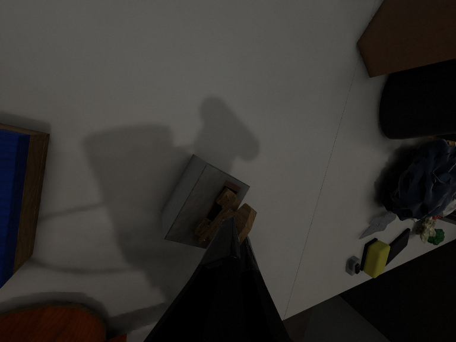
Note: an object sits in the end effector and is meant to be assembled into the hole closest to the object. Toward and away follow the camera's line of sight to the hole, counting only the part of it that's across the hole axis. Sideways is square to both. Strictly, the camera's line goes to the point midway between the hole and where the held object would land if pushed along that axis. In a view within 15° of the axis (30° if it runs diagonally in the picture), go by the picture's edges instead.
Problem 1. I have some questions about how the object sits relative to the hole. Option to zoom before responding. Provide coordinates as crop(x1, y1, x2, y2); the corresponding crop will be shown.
crop(140, 130, 260, 250)
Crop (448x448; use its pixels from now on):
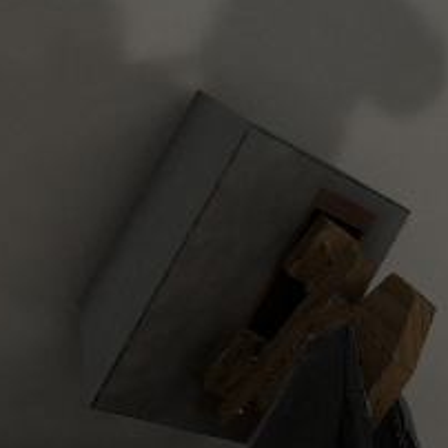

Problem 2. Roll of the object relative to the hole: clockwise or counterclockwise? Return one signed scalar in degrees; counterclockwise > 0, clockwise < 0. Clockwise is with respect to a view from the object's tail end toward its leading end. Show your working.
Across its leading end, its midline runs from [211, 383] to [337, 225]
Matched to the hole, that would run from [224, 388] to [325, 218]
So it's rolled about 9° clockwise
So: -9

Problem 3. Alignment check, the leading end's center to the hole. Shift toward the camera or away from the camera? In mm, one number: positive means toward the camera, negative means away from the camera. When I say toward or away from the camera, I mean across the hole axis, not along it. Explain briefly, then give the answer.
Leading end at [275, 303], hole at [288, 310]
Gap along the axis ≈ 3.4 mm
Pushed straight in, it lands at [270, 296]
Its miss has a component of 21.9 px toward the camera
Scale that way ≈ 3.5 px/mm
Offset = 21.9 / 3.5 = 6.3 mm
So: -6.3
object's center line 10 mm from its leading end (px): [289, 326]
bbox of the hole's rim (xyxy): [209, 207, 363, 408]
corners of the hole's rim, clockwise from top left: [315, 207], [363, 231], [262, 408], [209, 393]
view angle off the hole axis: 36 degrees
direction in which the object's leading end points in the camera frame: [-0.39, -0.26, 0.88]
